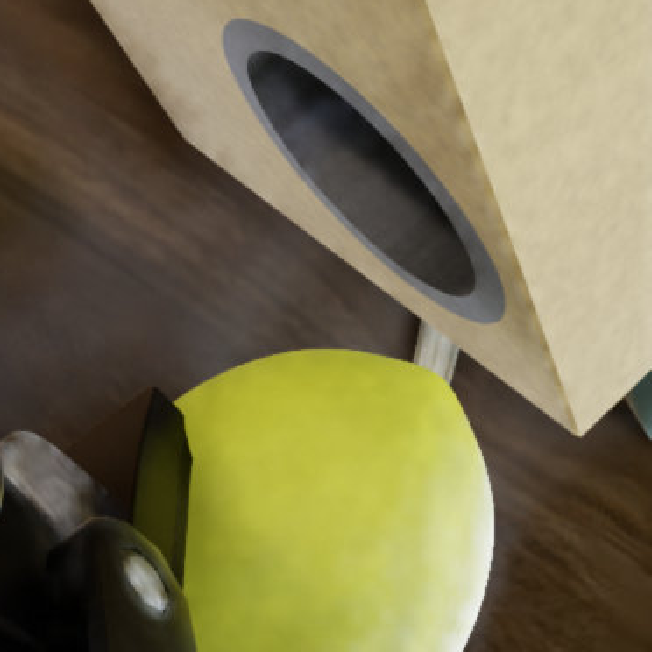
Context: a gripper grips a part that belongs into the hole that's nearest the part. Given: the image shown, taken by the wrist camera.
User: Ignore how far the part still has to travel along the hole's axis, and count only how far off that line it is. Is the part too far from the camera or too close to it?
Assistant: Too close to the camera, by 20.7 mm.

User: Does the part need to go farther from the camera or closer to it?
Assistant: Farther from the camera, by 20.7 mm.

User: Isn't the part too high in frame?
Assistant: No

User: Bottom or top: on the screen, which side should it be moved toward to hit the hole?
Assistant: top

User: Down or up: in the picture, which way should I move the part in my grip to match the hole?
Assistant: up

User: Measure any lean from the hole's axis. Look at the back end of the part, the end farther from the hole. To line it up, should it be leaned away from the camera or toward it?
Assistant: Away

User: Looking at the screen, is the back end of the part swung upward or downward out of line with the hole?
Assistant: downward

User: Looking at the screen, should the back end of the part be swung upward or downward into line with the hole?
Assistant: upward
